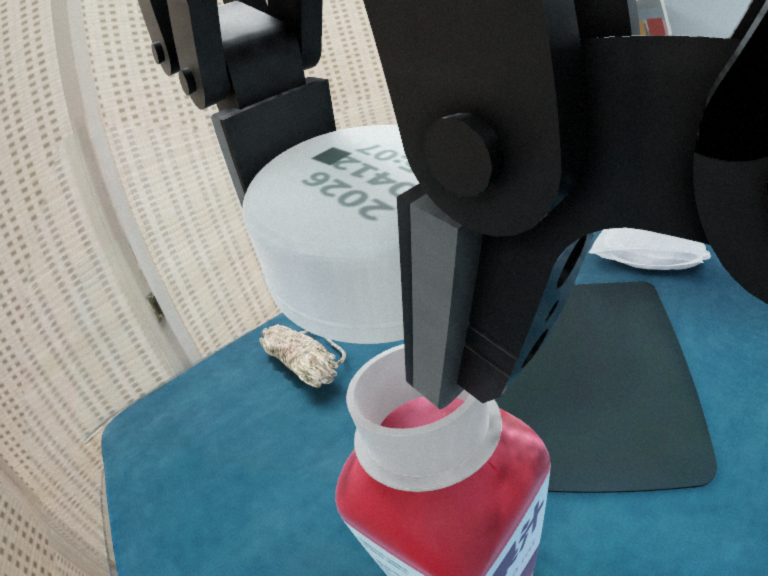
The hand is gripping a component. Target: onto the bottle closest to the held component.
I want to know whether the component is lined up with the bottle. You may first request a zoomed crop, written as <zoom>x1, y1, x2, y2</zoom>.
<zoom>220, 110, 680, 570</zoom>
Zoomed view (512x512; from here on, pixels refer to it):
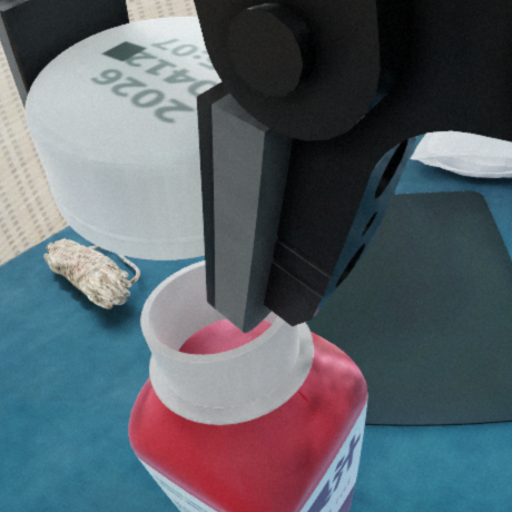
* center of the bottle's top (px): x=215, y=301
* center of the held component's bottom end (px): x=172, y=158
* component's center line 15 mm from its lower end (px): x=163, y=79
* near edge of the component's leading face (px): x=193, y=259
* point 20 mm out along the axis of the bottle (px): x=192, y=224
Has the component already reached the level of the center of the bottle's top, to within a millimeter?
no
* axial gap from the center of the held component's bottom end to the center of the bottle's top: 35.5 mm
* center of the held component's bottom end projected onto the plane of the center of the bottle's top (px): x=218, y=317
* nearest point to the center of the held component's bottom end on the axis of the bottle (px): x=170, y=149
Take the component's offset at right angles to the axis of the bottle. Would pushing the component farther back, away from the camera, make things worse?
No
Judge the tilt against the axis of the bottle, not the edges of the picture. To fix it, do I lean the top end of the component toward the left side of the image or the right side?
Left side
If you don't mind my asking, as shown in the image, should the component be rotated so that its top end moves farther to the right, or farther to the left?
Its top end should move 7° farther to the left.
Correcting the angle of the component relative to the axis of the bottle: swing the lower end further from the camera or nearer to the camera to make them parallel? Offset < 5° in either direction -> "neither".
nearer
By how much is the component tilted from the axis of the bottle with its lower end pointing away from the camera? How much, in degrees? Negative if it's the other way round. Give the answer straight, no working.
23
